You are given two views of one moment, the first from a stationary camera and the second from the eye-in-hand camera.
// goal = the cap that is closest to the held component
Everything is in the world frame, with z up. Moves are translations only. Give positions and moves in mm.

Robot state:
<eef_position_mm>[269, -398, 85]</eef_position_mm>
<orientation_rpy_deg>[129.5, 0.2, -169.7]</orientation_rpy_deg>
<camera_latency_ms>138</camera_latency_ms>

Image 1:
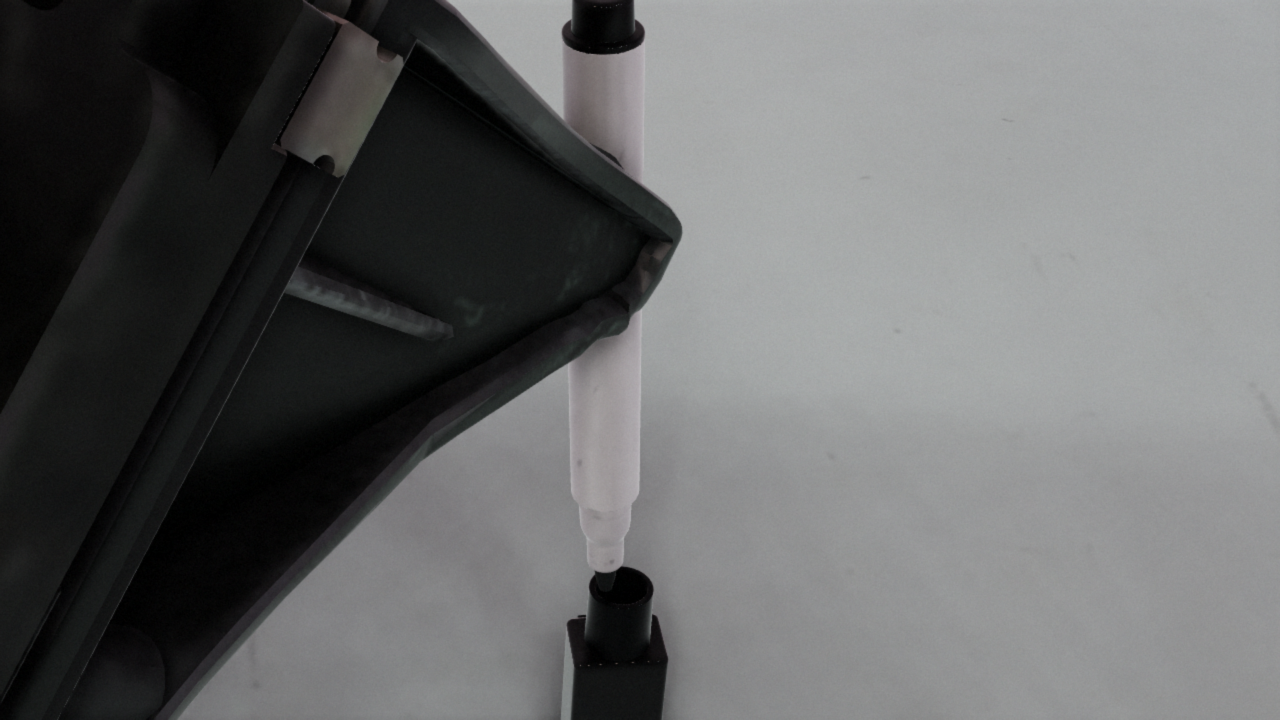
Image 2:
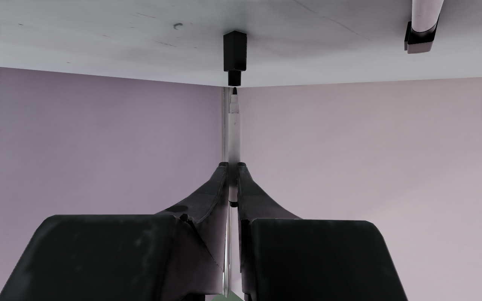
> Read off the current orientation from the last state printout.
[129.5, 0.2, -169.7]
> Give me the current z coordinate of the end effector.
85
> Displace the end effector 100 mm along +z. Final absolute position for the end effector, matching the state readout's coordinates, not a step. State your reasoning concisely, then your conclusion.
Now at [269, -398, 85]
Move by [0, 0, 100]
x: 269 + 0 = 269
y: -398 + 0 = -398
z: 85 + 100 = 185
Answer: [269, -398, 185]
